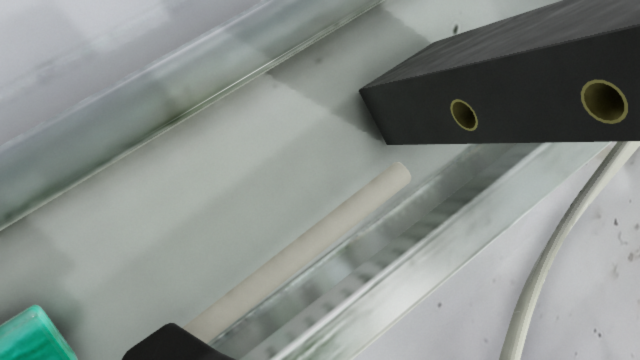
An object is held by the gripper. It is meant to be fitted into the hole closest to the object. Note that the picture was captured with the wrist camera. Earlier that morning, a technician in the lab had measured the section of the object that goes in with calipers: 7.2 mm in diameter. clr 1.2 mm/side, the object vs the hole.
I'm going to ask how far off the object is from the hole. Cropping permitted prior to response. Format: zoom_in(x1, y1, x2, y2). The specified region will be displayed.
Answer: zoom_in(310, 50, 570, 310)
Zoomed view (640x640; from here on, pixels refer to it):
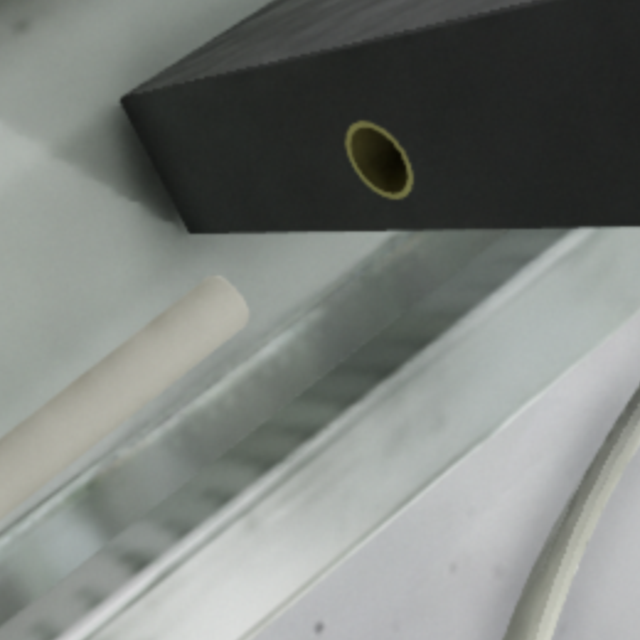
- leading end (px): [231, 297]
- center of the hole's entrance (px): [378, 160]
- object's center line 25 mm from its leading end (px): [65, 427]
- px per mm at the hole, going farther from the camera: 4.5
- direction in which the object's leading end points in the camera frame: [0.78, -0.59, 0.21]
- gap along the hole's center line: 30 mm
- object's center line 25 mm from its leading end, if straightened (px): [63, 417]
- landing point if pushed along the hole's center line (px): [410, 169]
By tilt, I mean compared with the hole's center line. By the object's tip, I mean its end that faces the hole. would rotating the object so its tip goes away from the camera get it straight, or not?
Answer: yes
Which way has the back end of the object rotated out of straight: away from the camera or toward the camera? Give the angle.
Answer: Away from the camera, 5°
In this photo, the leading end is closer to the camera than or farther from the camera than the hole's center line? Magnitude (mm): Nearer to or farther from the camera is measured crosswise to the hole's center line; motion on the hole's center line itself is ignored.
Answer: closer, 4 mm
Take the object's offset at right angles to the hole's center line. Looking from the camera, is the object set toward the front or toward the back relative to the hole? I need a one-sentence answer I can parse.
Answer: It is set toward the front.
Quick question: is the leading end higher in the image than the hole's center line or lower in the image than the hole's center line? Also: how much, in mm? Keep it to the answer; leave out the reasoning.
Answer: lower, 3 mm
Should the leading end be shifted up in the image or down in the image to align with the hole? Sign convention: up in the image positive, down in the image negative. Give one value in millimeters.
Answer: 3
